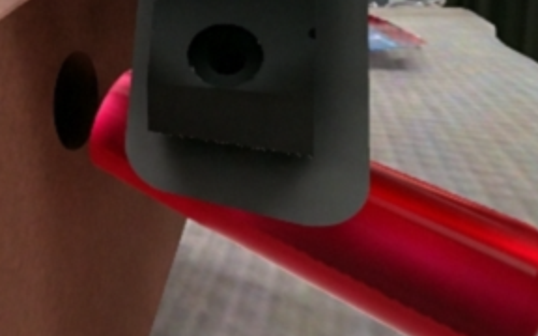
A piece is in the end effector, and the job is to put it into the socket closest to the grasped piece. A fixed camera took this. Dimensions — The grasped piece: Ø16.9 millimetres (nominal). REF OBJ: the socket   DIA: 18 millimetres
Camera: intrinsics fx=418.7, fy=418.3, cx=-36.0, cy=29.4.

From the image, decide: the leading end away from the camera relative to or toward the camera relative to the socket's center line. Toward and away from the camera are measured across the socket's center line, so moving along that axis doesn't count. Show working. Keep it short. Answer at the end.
Leading end at (117, 116), socket at (77, 99)
Gap along the axis ≈ 8.6 mm
Pushed straight in, it lands at (68, 110)
Its miss has a component of 8.2 px toward the camera
Scale that way ≈ 2.54 px/mm
Offset = 8.2 / 2.54 = 3.2 mm
=> toward
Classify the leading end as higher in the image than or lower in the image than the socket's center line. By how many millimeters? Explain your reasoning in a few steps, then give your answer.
Leading end at (117, 116), socket at (77, 99)
Gap along the axis ≈ 8.6 mm
Pushed straight in, it lands at (68, 110)
Its miss has a component of 11.2 px down in the image
Scale that way ≈ 5.68 px/mm
Offset = 11.2 / 5.68 = 2.0 mm
=> lower, 2.0 mm
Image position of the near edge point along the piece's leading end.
(96, 114)
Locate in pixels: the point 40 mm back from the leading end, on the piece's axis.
(496, 295)
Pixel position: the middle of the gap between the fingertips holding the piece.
(245, 138)
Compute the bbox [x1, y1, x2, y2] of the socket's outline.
[53, 50, 98, 150]
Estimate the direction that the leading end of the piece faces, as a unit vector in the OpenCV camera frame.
[-0.69, -0.30, 0.66]
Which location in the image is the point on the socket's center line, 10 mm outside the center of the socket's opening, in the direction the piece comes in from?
(134, 106)
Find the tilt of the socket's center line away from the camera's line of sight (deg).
65°
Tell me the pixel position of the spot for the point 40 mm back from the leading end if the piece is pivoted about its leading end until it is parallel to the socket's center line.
(520, 172)
